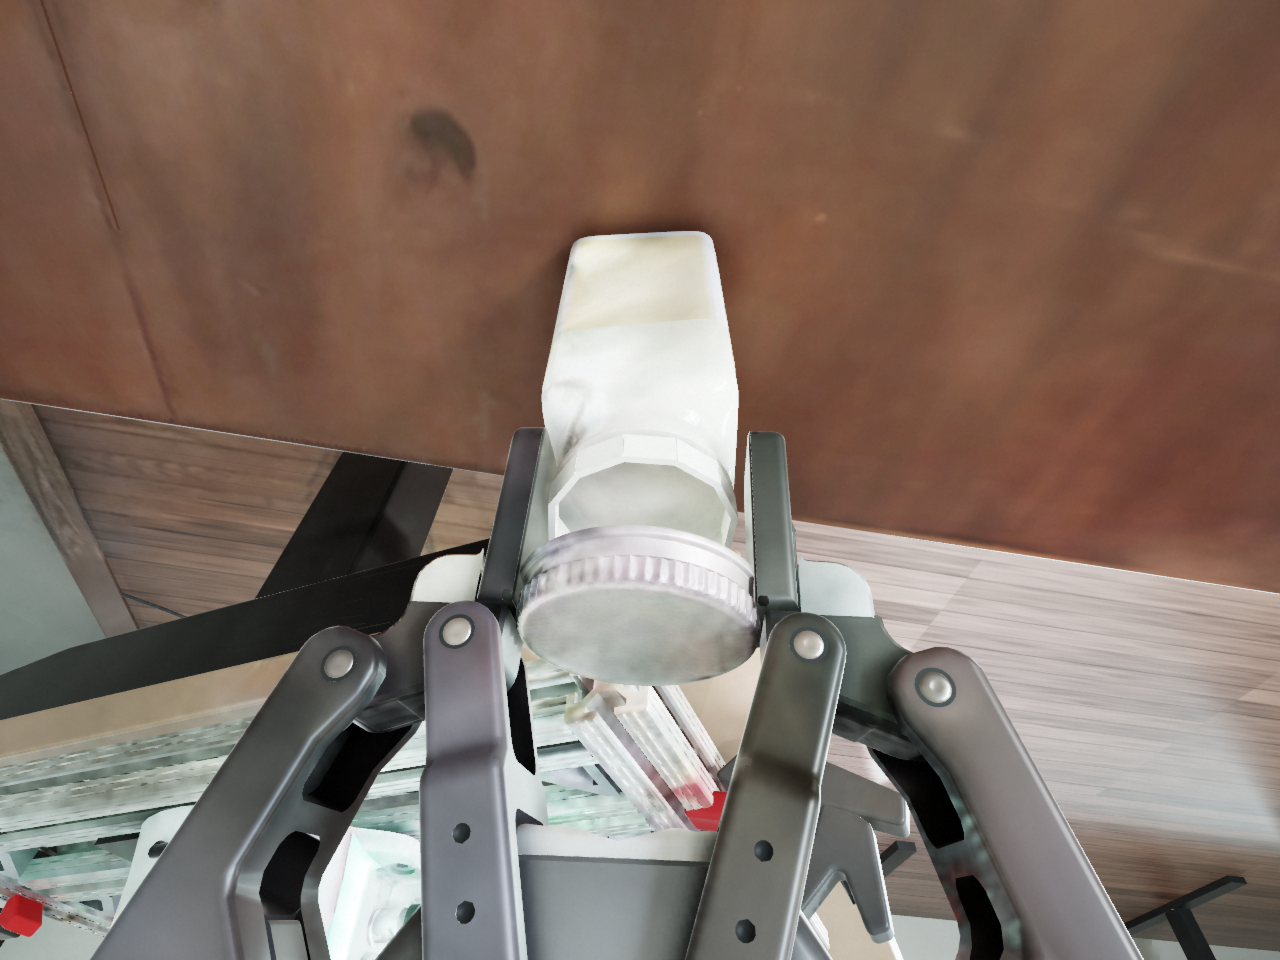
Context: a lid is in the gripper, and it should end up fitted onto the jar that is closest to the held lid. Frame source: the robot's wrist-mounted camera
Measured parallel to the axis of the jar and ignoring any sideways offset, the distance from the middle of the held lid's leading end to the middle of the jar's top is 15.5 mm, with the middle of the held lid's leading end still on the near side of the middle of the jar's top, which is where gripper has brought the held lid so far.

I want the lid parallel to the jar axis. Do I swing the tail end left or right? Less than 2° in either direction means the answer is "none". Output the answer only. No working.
none

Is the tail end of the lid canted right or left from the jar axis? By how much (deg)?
left, 2°

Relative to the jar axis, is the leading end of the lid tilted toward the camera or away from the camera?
toward

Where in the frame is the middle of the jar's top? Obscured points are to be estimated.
[641, 529]

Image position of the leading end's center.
[639, 590]

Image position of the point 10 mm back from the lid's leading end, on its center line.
[636, 641]

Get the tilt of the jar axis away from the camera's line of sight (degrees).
46°

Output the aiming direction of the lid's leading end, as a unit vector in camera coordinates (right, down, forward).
[0.05, -0.79, 0.61]

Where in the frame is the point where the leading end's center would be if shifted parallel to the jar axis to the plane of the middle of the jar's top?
[641, 530]

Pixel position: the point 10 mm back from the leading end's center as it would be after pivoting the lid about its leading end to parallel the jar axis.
[638, 635]
